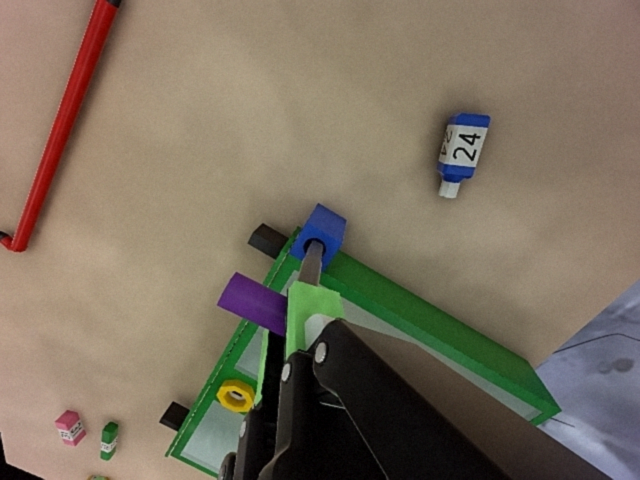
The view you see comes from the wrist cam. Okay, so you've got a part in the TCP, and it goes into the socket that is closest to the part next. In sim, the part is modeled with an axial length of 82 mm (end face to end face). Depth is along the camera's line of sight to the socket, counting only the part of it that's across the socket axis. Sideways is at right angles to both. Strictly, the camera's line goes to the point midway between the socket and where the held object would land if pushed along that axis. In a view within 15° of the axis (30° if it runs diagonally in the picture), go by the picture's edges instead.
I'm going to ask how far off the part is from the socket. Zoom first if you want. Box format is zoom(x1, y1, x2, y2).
zoom(270, 190, 370, 290)
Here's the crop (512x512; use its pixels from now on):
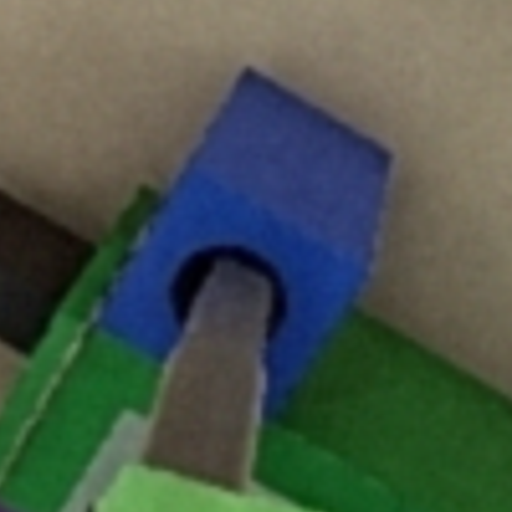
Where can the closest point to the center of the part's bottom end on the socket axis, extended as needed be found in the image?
(226, 304)
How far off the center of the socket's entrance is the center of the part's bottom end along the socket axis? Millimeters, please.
1.5 mm
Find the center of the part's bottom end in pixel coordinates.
(235, 284)
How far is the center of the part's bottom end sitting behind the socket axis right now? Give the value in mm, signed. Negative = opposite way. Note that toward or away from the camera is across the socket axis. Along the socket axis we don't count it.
-3.2
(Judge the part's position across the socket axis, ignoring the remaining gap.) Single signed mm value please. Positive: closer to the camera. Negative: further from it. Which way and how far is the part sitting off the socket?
3.2
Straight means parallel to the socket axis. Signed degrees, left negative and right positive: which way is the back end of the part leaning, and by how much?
+4°
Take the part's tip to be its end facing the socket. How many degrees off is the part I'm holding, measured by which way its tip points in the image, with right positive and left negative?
-4°
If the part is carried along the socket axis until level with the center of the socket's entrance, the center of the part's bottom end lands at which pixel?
(236, 280)
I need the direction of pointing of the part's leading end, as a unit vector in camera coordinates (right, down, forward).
[0.09, -0.44, 0.90]
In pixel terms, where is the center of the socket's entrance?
(228, 299)
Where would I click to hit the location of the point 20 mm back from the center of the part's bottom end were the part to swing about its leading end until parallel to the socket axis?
(207, 352)
